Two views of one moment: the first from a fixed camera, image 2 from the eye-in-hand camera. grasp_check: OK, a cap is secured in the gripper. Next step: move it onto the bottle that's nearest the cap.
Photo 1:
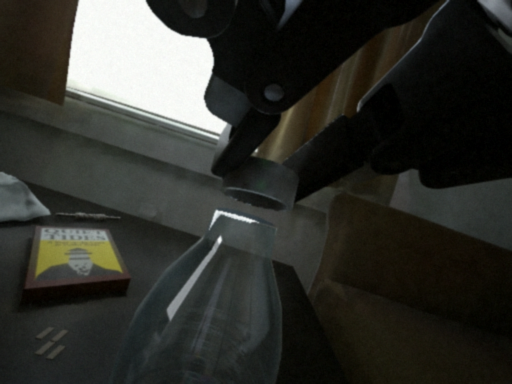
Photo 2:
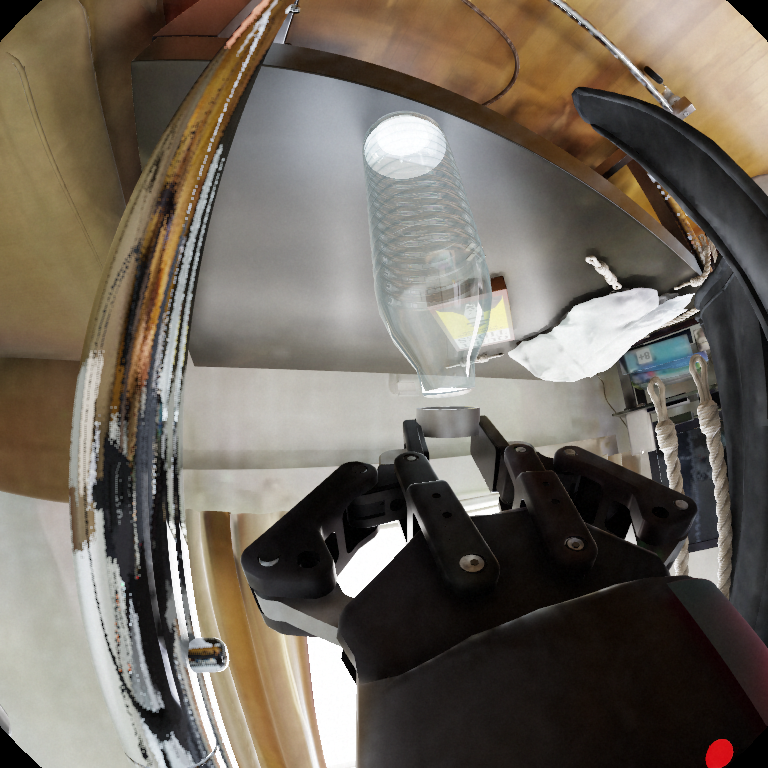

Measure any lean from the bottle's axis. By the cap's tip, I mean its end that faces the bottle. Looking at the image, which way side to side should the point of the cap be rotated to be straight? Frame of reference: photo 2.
Left
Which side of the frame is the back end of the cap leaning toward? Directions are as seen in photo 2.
Left
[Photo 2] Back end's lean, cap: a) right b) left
b
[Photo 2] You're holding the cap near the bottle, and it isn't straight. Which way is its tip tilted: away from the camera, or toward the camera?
toward
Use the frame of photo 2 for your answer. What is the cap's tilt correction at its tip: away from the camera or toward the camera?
The tip needs 13.9° away from the camera.
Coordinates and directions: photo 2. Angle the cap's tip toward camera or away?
away
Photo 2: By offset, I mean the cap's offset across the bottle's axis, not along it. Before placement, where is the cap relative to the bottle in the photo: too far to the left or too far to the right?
It's too far to the left.
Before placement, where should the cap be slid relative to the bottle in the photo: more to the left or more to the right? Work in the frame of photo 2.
It should be slid more to the right.
